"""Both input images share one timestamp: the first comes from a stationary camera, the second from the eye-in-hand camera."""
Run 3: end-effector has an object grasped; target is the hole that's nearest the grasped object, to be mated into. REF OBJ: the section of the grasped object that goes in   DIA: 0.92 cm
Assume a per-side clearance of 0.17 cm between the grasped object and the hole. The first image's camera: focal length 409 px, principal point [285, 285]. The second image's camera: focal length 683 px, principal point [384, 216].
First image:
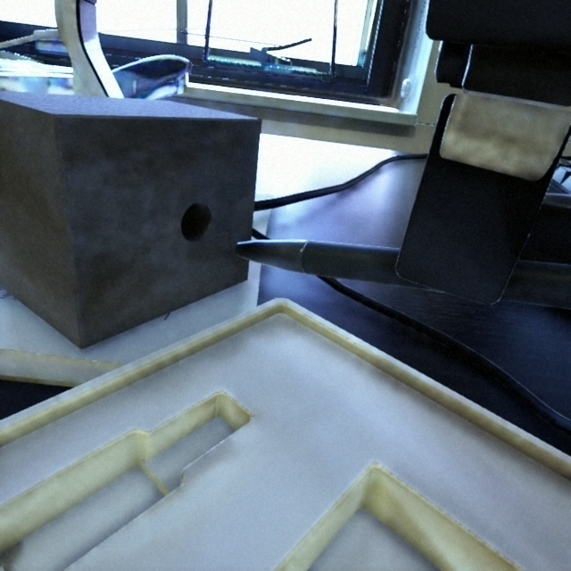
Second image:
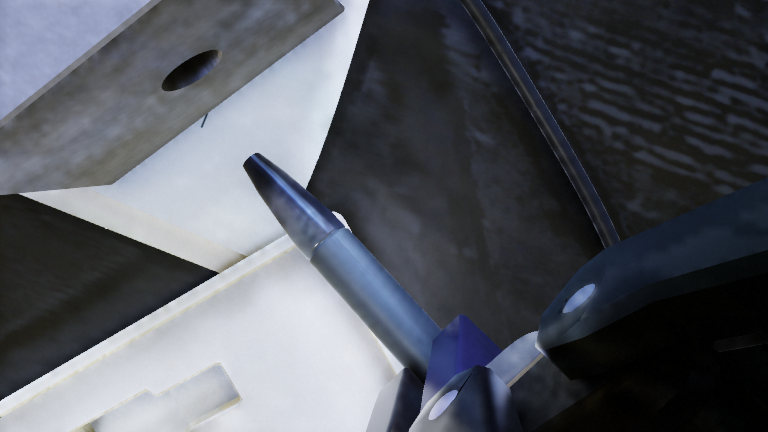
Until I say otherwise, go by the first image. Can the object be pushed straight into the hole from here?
Not yet. Tilt the object's tail end 14 degrees down in the image and 5 degrees toward the camera, pivoting on its leading end. Move the object 2.6 mm up in the image. Then slide it straight in.
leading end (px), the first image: [239, 249]
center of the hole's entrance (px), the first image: [196, 222]
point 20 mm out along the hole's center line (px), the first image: [244, 241]
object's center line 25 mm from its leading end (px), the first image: [319, 258]
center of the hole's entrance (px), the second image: [192, 70]
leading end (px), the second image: [251, 160]
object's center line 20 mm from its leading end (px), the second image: [322, 238]
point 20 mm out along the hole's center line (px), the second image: [254, 162]
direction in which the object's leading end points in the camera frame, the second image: [-0.67, -0.71, 0.19]
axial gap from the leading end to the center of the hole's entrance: 19.0 mm
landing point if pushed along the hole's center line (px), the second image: [193, 75]
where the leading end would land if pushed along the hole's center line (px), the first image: [194, 230]
